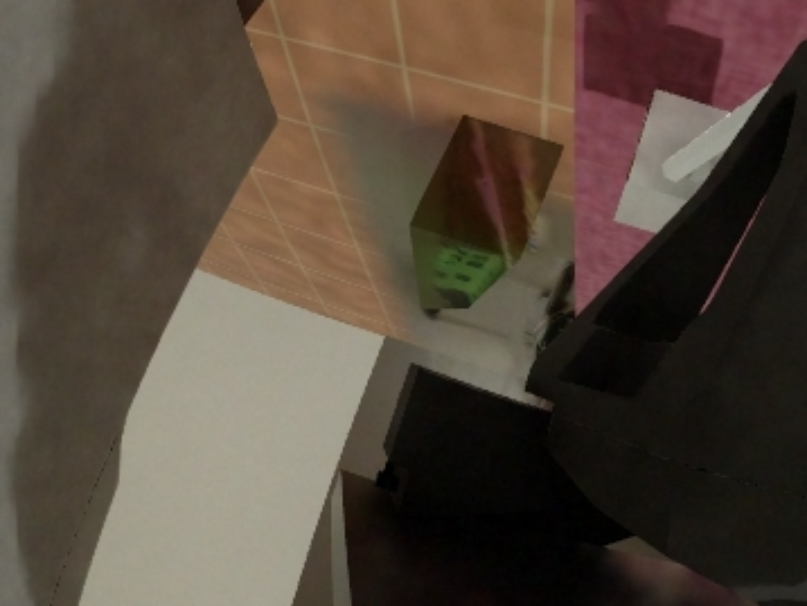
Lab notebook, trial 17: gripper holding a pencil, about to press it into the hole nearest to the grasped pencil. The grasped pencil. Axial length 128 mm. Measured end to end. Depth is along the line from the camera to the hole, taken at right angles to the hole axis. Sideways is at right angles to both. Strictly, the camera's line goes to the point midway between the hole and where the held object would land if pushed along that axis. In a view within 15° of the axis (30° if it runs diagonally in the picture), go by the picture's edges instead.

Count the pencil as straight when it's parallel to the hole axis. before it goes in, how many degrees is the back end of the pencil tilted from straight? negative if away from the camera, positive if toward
-9°
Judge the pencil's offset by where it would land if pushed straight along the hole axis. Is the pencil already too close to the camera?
Yes
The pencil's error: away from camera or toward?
Toward the camera.
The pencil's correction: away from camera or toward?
Away from the camera.
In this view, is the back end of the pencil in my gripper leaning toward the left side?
No
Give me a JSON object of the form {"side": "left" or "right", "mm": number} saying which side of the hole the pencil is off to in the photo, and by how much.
{"side": "left", "mm": 3.5}
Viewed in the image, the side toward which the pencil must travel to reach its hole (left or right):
Right
